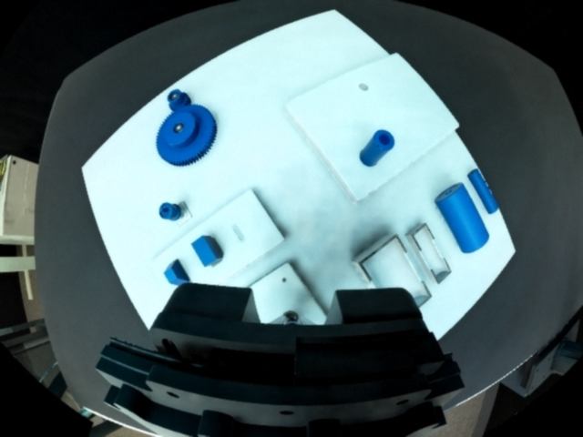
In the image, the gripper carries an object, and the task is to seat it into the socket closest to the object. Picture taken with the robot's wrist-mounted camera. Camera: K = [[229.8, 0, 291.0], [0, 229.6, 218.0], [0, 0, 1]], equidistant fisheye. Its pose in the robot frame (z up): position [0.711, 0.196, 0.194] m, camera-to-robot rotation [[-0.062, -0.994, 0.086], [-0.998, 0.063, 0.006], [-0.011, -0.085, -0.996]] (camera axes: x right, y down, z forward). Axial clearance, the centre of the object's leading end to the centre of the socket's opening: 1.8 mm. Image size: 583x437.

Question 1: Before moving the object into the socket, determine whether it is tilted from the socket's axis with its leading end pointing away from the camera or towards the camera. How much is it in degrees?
Unclear from this view: probably between 12.0° towards and 32.0° away. A closer look or another angle would help.
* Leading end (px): [292, 322]
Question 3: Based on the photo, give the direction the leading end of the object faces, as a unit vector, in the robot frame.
[-0.14, 0.00, -0.99]
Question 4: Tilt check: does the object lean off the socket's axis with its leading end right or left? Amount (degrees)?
Can't tell exactly from this view: somewhere between 32.0° left and 8.0° right. I'd look again from closer, or from another side.
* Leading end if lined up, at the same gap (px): [290, 318]
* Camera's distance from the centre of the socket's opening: 19.0 cm
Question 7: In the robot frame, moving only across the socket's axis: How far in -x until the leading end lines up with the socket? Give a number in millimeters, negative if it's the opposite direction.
-4
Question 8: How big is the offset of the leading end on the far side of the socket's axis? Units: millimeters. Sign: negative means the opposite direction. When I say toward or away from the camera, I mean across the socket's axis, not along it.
4
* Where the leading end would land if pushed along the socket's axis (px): [292, 322]
